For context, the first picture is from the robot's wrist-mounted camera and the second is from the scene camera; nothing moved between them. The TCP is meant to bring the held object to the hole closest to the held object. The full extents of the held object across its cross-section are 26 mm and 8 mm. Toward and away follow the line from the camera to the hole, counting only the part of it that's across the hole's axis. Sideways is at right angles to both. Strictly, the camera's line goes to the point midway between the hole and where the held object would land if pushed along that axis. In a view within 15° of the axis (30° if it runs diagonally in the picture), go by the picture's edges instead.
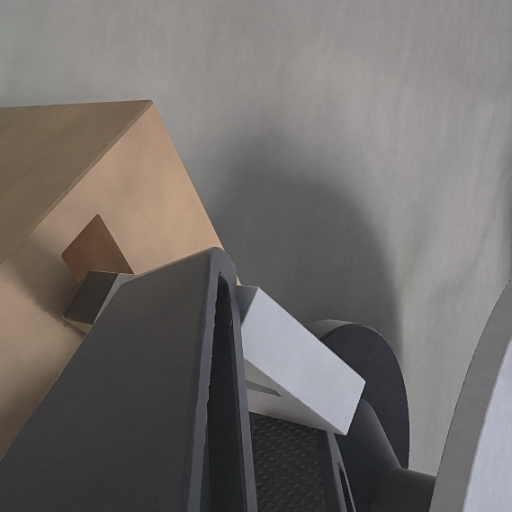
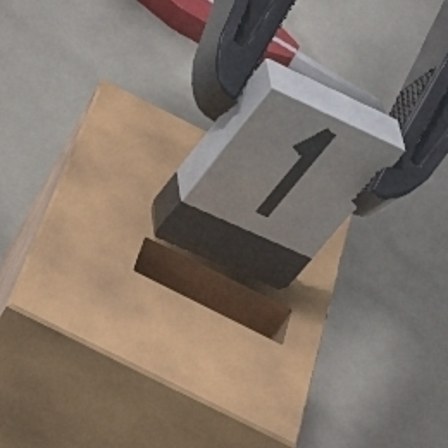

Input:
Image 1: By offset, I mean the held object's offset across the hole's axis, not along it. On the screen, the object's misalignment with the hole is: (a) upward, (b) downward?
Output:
(b) downward
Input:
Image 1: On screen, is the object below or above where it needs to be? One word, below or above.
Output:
below
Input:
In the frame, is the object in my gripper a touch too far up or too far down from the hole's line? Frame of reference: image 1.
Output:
down
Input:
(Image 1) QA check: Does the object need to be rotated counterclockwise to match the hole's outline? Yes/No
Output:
No
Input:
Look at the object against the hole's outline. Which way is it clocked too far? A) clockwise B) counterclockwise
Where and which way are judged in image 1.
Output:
B
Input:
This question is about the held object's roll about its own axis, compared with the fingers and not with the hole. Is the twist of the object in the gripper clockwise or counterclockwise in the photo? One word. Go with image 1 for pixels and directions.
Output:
counterclockwise
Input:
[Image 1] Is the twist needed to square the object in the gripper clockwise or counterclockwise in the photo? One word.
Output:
clockwise
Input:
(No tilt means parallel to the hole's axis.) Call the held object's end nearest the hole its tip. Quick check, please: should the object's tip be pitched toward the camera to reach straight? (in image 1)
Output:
Yes
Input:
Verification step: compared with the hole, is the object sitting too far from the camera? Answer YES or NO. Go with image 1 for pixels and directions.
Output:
NO
